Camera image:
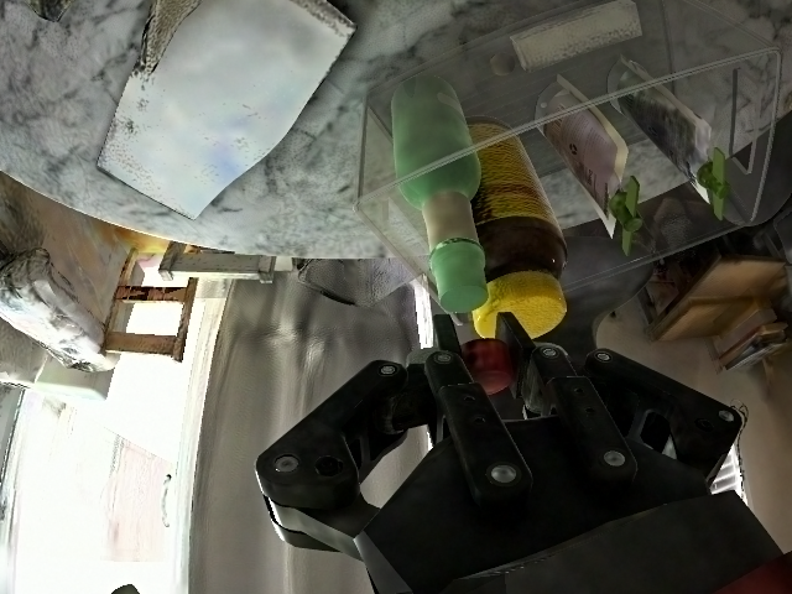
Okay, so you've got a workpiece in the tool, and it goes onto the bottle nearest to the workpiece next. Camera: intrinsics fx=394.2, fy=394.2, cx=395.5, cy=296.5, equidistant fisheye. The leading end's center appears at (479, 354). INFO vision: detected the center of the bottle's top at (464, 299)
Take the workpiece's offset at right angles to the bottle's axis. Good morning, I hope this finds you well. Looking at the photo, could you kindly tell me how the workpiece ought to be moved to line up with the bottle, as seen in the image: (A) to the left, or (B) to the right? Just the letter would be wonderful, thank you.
A

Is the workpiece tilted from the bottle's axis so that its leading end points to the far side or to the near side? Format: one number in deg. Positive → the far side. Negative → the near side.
5

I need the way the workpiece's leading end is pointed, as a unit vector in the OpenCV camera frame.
[-0.04, -0.76, 0.64]

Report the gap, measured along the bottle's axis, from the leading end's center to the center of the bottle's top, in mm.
26.6 mm

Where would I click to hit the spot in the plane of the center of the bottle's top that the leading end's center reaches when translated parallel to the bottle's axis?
(469, 299)
